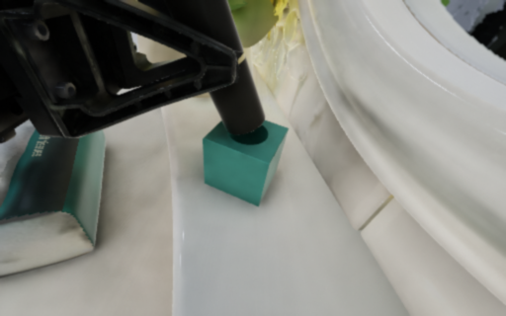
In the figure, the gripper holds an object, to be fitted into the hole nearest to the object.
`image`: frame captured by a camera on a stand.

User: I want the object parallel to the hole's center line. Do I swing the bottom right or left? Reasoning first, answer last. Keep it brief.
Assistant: Bottom at [245, 122]
50 mm back along its center line: [209, 31]
If it were straight, that would be at [257, 27]
The difference has a component of 48.9 px left
At about 2.27 px/mm, that's 48.9 / 2.27 = 21.5 mm
Its upper end leans asin(21.5 / 50) = 25° that way, so its bottom points right
So: left
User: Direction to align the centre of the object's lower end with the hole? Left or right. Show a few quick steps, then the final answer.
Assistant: Bottom at [245, 122], hole at [248, 131]
Gap along the axis ≈ 5.9 mm
Pushed straight in, it lands at [244, 130]
Its miss has a component of 3.2 px left
Scale that way ≈ 1.63 px/mm
Offset = 3.2 / 1.63 = 2.0 mm
So: right
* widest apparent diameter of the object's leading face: 41 px
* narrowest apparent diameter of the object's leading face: 20 px
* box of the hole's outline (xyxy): [227, 119, 268, 145]
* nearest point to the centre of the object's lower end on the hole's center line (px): [249, 123]
